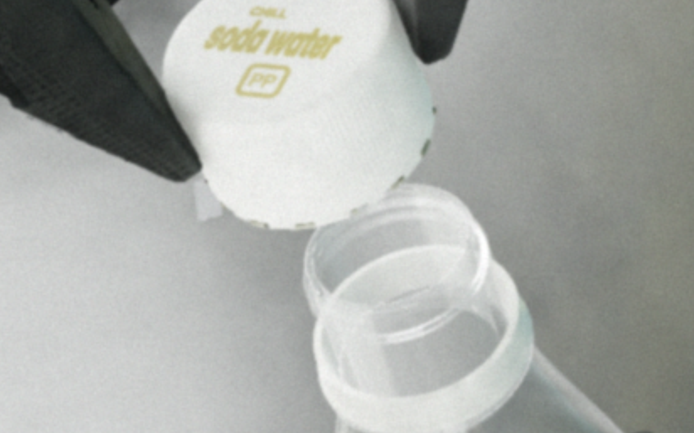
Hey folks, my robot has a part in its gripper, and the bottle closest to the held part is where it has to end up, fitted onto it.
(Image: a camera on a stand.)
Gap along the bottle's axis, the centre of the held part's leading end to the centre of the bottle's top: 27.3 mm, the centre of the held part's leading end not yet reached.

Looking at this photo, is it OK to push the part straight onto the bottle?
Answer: Not yet. Swing the part's tail end 3 deg right and 3 deg to the far side, pivoting on its leading end. Shift the part 4 mm right and 6 mm to the far side. Then slide it straight on.
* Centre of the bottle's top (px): (389, 245)
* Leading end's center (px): (320, 138)
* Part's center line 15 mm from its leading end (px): (283, 55)
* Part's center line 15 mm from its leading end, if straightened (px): (288, 49)
